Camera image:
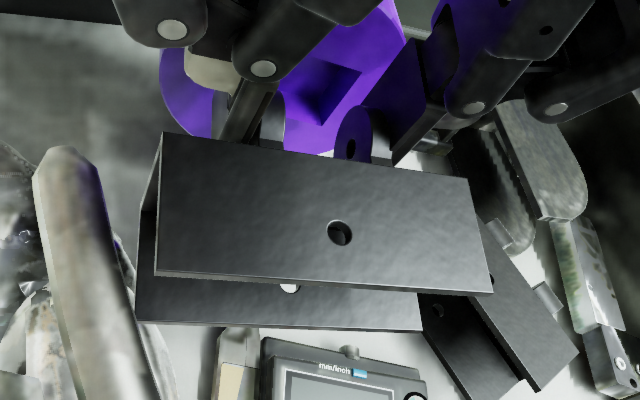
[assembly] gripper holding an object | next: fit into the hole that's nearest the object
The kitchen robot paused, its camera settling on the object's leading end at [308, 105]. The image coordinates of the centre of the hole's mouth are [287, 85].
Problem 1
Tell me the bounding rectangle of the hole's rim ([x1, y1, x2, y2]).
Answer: [212, 35, 362, 126]

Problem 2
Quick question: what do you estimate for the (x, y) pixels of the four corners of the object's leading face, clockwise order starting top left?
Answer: [251, 80], [376, 104], [357, 128], [238, 106]

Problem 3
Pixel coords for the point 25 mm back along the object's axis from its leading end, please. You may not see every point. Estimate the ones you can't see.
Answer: [314, 184]

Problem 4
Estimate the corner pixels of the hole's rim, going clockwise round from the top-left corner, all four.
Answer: [244, 35], [362, 72], [322, 126], [212, 98]

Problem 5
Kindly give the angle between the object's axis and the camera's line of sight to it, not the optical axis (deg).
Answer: 53.3

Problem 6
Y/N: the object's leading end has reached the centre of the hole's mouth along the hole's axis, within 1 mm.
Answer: no

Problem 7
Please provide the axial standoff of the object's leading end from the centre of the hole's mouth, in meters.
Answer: 0.0152

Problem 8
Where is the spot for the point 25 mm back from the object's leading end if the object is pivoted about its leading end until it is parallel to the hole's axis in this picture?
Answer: [320, 179]

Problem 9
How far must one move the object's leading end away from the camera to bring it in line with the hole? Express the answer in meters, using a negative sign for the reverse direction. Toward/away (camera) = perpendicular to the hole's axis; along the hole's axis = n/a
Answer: 0.0067

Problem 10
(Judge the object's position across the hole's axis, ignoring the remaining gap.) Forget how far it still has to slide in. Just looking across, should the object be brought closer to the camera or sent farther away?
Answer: farther away

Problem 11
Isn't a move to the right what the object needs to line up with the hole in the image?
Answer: No

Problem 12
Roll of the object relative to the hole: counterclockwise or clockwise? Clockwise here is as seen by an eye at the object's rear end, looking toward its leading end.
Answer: counterclockwise

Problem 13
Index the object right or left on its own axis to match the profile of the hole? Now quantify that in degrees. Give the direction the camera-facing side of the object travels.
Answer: 6.1° right

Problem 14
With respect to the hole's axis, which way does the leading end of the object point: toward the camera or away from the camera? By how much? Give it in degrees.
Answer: 5.4° toward

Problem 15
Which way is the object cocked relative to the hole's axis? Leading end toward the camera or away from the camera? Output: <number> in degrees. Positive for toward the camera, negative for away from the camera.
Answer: 5.4

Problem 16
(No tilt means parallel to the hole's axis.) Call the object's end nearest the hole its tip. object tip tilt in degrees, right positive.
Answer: 3.5

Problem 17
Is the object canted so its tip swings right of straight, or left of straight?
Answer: Right
